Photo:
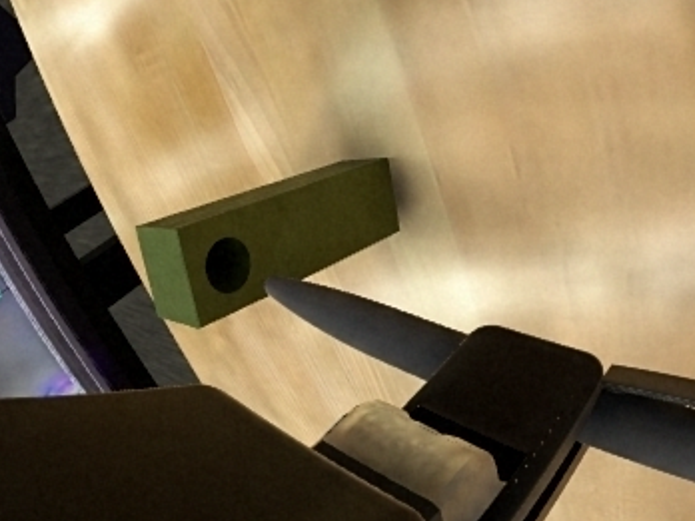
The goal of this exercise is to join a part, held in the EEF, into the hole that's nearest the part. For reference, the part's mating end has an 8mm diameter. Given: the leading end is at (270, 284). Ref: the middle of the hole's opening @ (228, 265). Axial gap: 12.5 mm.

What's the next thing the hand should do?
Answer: Swing the part's rear end 11 degrees up in the image, pivoting on its leading end. Shift the part 2.9 mm up in the image and 2.4 mm closer to the camera. Then slide it straight in.
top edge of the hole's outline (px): (232, 237)
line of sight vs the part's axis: 44 degrees
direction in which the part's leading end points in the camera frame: [-0.72, -0.14, 0.68]
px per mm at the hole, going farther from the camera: 3.4
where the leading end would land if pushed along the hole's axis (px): (235, 279)
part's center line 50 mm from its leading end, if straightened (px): (474, 309)
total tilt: 11 degrees
